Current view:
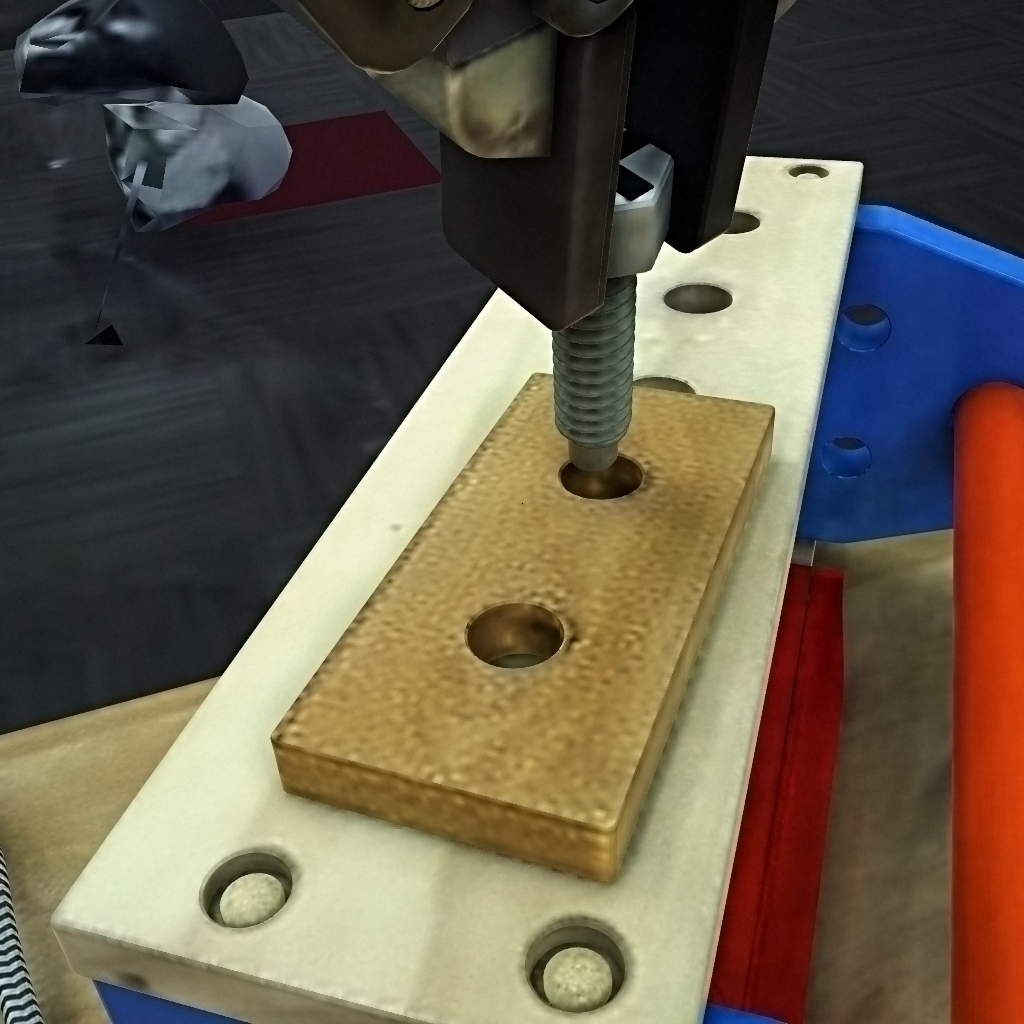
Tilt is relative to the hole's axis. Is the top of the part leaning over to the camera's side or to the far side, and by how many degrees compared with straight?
To the camera's side, 16 degrees.

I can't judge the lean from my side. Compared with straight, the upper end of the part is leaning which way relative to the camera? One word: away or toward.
toward

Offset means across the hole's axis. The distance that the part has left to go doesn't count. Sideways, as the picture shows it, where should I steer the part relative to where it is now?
Further right

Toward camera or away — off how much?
1.7 mm away from the camera.

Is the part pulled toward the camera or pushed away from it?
pushed

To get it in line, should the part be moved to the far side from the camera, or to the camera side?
To the camera side, 1.7 mm.
